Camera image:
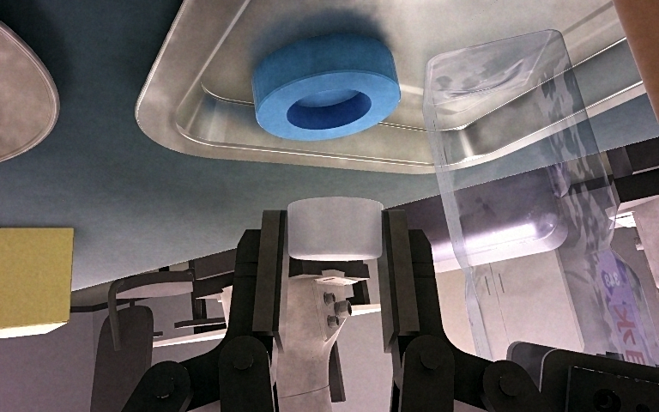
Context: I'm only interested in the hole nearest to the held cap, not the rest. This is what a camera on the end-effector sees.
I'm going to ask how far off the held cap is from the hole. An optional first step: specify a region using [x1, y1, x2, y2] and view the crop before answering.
[160, 30, 490, 360]
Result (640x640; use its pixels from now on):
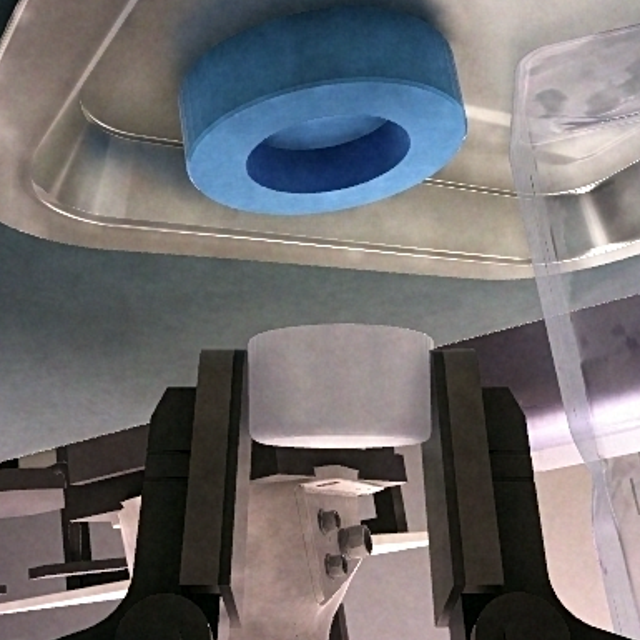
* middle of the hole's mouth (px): (328, 157)
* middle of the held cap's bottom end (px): (340, 341)
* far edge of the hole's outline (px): (333, 191)
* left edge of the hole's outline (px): (246, 171)
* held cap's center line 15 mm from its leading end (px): (341, 436)
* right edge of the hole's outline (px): (410, 143)
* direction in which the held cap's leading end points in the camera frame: [0.00, -0.98, 0.18]
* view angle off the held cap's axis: 80°
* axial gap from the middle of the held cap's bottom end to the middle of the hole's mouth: 0.0377 m
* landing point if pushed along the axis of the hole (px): (306, 129)
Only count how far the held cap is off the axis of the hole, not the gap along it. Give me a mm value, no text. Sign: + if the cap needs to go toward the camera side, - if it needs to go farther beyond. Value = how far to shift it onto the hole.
-12.1
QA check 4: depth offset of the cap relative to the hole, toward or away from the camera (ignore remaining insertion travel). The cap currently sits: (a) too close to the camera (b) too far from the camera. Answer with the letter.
a
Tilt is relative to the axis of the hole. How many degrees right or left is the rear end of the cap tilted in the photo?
9° left.
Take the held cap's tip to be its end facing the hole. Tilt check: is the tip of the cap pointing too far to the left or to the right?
right
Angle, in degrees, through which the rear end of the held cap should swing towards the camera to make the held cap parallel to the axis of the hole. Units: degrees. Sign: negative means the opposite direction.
4
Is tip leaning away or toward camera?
toward
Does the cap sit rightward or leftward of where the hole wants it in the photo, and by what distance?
Leftward, 3.1 mm
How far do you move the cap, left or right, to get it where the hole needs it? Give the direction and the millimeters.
3.1 mm right
